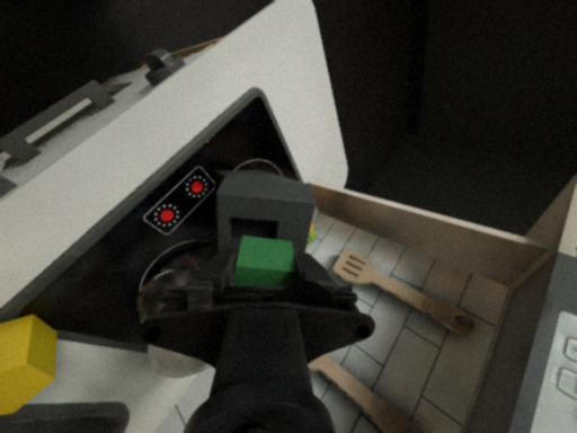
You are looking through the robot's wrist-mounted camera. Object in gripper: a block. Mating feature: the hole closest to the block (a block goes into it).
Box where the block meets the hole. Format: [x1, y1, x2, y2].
[190, 200, 330, 340]
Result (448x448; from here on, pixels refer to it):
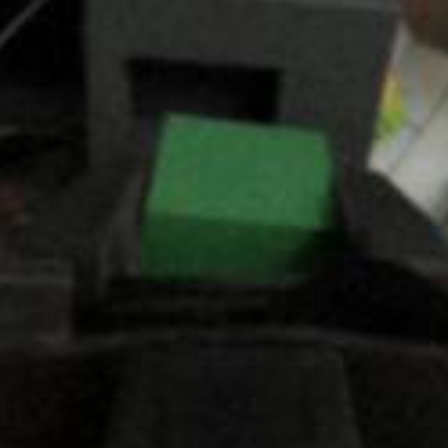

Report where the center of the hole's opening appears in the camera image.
x=200, y=111

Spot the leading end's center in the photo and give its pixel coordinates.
x=238, y=169

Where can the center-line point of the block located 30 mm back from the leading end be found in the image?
x=236, y=251

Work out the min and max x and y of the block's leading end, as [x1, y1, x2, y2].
[154, 112, 324, 221]

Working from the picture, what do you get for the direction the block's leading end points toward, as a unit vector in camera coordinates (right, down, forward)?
[-0.08, -0.41, 0.91]

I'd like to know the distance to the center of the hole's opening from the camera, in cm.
19.5 cm

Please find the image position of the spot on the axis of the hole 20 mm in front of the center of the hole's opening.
x=194, y=156

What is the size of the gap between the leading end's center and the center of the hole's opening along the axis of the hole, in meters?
0.0253 m

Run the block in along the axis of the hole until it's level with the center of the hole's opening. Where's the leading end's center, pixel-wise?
x=241, y=111

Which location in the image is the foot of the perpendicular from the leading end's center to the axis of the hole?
x=192, y=169

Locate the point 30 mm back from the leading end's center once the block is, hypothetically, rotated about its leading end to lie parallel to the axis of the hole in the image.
x=234, y=261

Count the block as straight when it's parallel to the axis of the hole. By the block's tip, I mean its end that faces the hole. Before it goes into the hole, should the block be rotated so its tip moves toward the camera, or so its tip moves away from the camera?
It should be rotated so its tip moves toward the camera.

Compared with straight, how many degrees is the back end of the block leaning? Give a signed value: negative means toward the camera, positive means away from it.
-5°

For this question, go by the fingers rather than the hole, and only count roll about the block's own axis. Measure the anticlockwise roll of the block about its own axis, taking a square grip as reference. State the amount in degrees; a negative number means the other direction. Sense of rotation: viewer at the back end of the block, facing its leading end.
-7

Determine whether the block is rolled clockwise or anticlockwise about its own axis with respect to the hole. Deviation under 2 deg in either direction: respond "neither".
clockwise
